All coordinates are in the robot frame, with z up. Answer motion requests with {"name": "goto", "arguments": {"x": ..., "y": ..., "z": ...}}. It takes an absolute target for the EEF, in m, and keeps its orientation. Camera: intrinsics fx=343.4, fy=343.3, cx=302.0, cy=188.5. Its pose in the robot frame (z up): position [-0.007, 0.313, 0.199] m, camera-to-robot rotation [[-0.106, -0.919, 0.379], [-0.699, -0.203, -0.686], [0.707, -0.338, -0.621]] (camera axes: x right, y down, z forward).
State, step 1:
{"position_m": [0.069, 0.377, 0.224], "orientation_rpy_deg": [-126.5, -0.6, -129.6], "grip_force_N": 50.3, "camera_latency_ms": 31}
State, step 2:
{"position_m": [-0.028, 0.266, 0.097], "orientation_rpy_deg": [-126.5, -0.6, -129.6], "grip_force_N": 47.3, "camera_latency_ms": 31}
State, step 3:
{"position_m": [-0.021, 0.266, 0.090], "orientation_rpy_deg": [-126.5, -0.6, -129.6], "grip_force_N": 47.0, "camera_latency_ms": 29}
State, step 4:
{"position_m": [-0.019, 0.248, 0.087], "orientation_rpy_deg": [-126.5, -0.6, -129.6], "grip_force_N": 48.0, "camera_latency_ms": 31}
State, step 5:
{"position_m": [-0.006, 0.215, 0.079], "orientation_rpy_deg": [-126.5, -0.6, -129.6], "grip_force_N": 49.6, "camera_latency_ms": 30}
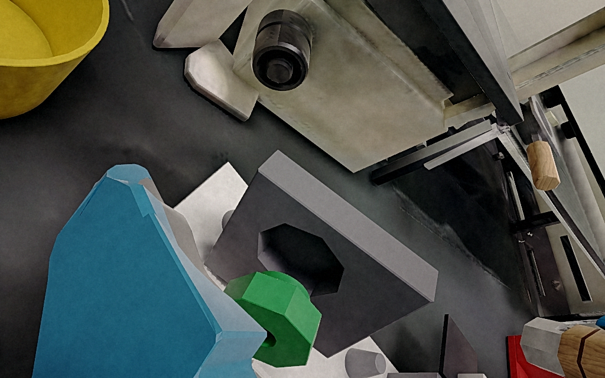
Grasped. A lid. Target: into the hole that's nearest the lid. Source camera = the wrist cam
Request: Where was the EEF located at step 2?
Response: [-0.028, 0.266, 0.097]

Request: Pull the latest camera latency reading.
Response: 30 ms

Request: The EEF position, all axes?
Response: [-0.006, 0.215, 0.079]

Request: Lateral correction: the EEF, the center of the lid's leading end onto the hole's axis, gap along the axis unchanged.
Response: {"name": "goto", "arguments": {"x": -0.006, "y": 0.215, "z": 0.078}}
